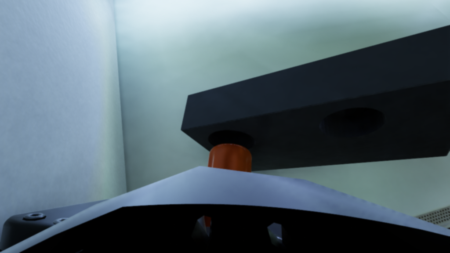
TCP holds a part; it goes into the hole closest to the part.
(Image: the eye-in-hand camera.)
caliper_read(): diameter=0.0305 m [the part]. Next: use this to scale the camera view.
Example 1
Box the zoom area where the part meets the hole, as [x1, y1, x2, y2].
[180, 90, 280, 190]
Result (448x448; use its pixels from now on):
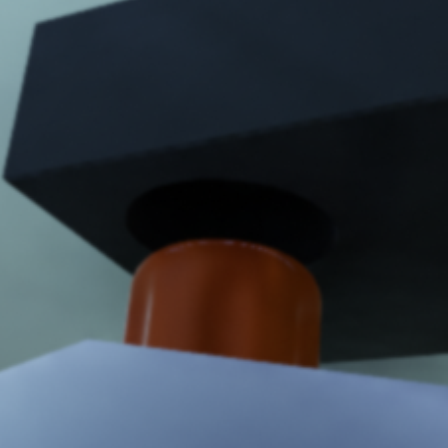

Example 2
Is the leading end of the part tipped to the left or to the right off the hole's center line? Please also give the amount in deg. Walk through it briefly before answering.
Leading end at [227, 269]
10 mm back along its center line: [222, 327]
If it were straight, that would be at [221, 327]
The difference has a component of 0.6 px to the right
At about 6.35 px/mm, that's 0.6 / 6.35 = 0.1 mm
Its rear end leans asin(0.1 / 10) = 1° that way, so its leading end points to the left
=> 1° left

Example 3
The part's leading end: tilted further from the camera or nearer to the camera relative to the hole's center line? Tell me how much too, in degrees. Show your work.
If it were straight, the part would be seen about 66° from end-on
It's seen about 66° from end-on
Its rear end leans 66 - 66 = 0°
=> 0°

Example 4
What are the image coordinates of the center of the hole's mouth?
[230, 230]

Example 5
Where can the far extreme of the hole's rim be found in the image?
[226, 272]

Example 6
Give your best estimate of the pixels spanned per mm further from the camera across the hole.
2.6

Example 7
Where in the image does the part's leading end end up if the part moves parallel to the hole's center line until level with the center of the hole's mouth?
[231, 231]

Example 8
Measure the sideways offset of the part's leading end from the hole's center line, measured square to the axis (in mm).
0.5
